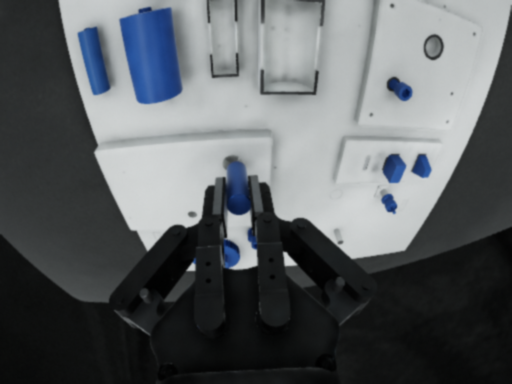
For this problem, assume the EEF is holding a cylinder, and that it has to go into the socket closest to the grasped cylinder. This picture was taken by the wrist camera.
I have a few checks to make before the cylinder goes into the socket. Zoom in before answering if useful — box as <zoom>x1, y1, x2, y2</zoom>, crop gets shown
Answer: <zoom>170, 130, 300, 260</zoom>
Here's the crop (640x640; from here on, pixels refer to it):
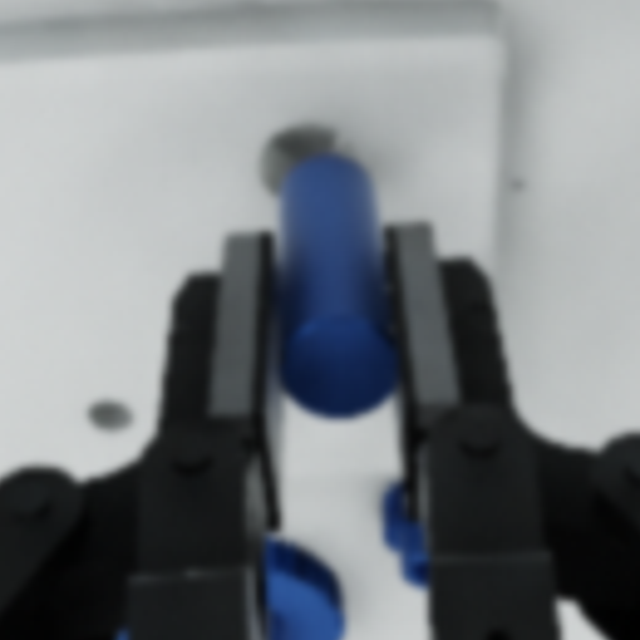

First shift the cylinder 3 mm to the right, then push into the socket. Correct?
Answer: No. That move goes the wrong way. Tilt the cylinder's back end 12 deg further from the camera, pivoting on its leading end. Shift the cylinder 3 mm to the left. Then guide it straight in.
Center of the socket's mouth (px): [308, 166]
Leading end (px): [327, 197]
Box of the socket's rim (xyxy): [258, 125, 359, 205]
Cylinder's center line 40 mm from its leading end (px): [336, 329]
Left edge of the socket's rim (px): [257, 168]
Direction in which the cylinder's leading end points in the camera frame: [-0.09, -0.52, 0.85]
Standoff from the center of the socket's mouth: 8 mm
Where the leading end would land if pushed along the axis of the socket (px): [326, 168]
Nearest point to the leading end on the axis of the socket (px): [308, 196]
